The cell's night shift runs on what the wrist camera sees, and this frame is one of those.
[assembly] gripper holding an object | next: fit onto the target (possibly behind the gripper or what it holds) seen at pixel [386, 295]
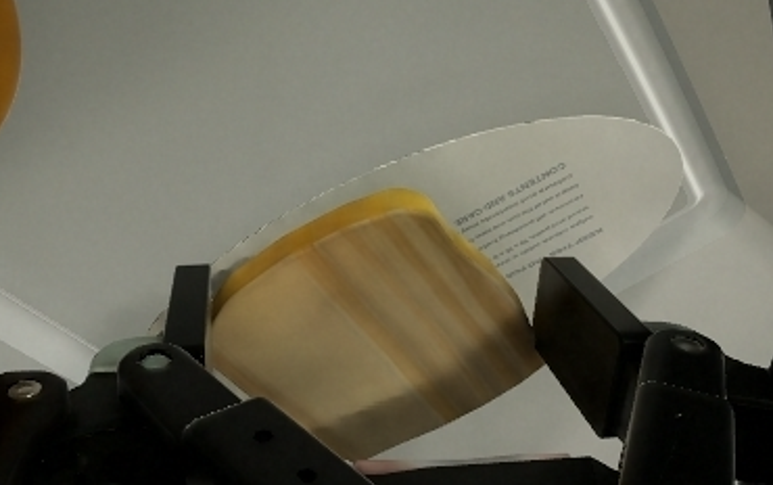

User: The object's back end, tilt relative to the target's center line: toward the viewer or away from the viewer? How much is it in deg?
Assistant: 0.1° toward
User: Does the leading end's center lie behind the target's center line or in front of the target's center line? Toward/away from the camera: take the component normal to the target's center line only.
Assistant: in front
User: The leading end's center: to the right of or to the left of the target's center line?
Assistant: left
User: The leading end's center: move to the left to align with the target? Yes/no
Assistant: no
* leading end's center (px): (370, 326)
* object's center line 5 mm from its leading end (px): (373, 342)
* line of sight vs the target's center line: 44.7°
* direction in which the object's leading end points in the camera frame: [-0.08, -0.65, 0.75]
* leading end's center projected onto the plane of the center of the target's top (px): (361, 281)
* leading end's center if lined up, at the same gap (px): (397, 339)
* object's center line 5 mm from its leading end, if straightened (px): (373, 342)
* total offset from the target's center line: 8.2 mm
